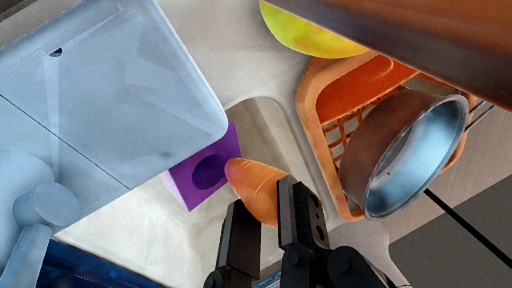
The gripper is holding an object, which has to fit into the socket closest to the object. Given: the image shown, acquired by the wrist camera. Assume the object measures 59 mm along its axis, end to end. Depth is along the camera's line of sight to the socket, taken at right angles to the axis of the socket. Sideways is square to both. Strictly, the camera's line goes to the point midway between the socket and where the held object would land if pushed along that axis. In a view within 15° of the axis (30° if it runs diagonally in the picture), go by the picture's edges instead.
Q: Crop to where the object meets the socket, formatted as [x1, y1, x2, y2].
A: [180, 110, 310, 240]
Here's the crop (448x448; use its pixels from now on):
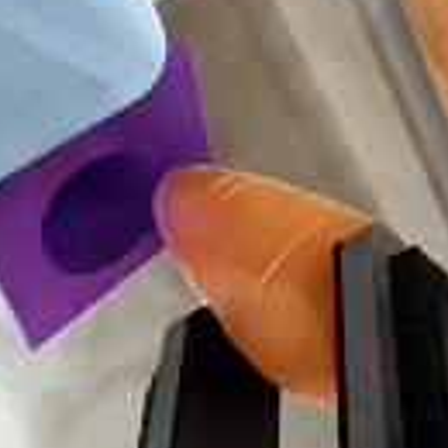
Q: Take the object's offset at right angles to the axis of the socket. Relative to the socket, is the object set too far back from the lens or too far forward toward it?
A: Too far back from the lens, 9 mm.
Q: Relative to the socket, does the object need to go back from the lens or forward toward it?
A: Forward toward the lens, 9 mm.
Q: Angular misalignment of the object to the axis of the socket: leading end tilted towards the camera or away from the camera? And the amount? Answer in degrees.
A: Away, 1°
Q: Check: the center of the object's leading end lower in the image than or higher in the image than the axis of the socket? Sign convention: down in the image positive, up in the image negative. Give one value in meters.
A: -0.011
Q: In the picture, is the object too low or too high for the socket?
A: It's too high in the picture.
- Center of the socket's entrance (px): (105, 213)
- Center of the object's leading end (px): (165, 184)
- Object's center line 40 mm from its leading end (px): (316, 295)
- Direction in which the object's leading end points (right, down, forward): [-0.70, -0.41, 0.59]
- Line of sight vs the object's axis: 51°
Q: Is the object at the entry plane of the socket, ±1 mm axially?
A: Yes
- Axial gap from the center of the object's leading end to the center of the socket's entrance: 0.000 m
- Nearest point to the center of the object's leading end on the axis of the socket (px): (106, 213)
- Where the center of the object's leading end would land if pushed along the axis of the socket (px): (164, 184)
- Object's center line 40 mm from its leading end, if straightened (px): (317, 297)
